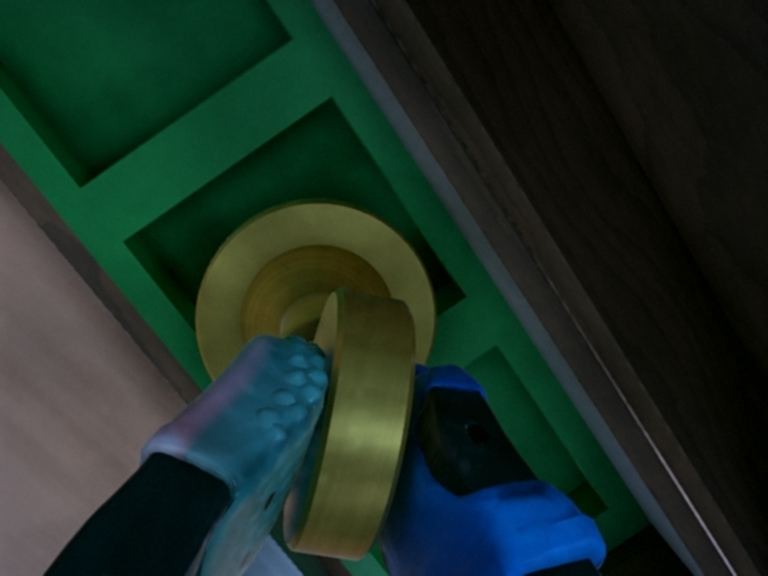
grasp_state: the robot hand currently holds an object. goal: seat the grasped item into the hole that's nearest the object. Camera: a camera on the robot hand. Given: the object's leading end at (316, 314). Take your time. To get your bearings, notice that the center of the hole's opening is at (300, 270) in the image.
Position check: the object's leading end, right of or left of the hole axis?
Right
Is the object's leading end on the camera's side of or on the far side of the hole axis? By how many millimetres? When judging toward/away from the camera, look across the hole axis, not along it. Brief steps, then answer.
Leading end at (316, 314), hole at (300, 270)
Gap along the axis ≈ 4.7 mm
Pushed straight in, it lands at (314, 306)
Its miss has a component of 38.5 px away from the camera
Scale that way ≈ 5.47 px/mm
Offset = 38.5 / 5.47 = 7.0 mm
So: 7.0 mm to the far side
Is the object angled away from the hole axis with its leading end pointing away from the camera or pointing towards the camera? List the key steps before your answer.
If it were straight, the object would be seen about 17° from end-on
It's seen about 12° from end-on
Its back end leans 17 - 12 = 5° towards the camera, so its leading end points away from the camera
So: Away
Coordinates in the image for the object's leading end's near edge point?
(293, 200)
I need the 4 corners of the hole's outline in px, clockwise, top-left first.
(120, 241), (332, 93), (468, 296), (271, 430)
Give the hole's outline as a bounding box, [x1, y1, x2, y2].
[120, 93, 468, 430]
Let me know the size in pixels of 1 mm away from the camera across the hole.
5.5
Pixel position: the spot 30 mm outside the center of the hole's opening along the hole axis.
(310, 321)
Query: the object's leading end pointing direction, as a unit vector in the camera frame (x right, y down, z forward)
[-0.13, -0.17, 0.98]
